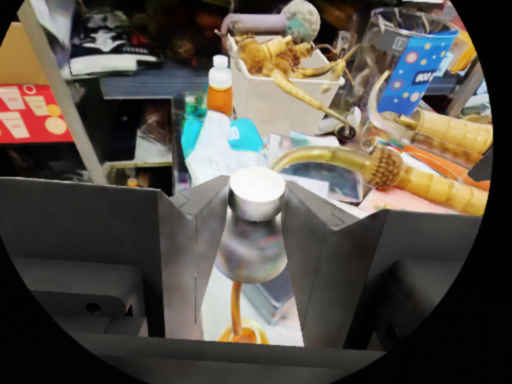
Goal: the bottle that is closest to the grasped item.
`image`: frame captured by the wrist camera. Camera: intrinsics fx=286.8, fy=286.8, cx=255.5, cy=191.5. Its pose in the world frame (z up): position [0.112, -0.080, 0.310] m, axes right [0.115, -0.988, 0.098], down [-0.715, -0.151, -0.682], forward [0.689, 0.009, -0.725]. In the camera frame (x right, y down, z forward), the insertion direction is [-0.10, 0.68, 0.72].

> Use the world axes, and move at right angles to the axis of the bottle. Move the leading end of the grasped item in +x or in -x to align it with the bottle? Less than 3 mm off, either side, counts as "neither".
neither
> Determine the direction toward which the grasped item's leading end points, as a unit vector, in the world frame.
[-0.12, -0.02, -0.99]
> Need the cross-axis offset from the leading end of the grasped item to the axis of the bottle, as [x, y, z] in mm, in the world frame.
[-1.7, -6.4, 0.0]
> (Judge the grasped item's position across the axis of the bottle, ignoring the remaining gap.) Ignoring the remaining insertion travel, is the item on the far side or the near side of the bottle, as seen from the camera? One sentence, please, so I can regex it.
It is on the far side.
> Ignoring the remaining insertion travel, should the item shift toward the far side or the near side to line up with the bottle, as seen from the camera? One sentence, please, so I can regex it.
It should shift toward the near side.
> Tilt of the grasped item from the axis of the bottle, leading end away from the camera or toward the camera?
Toward
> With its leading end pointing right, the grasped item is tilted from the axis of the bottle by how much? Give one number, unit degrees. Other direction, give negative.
1
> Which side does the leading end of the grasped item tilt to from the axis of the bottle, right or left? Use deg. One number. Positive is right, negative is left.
1
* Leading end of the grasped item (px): (237, 331)
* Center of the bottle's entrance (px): (245, 338)
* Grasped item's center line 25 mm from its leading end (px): (239, 313)
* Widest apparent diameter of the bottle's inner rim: 23 px
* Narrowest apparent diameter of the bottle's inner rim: 21 px
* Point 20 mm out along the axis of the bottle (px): (248, 328)
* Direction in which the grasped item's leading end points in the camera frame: [-0.09, 0.77, 0.64]
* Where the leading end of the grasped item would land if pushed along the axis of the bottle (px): (236, 334)
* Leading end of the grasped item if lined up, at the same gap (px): (246, 335)
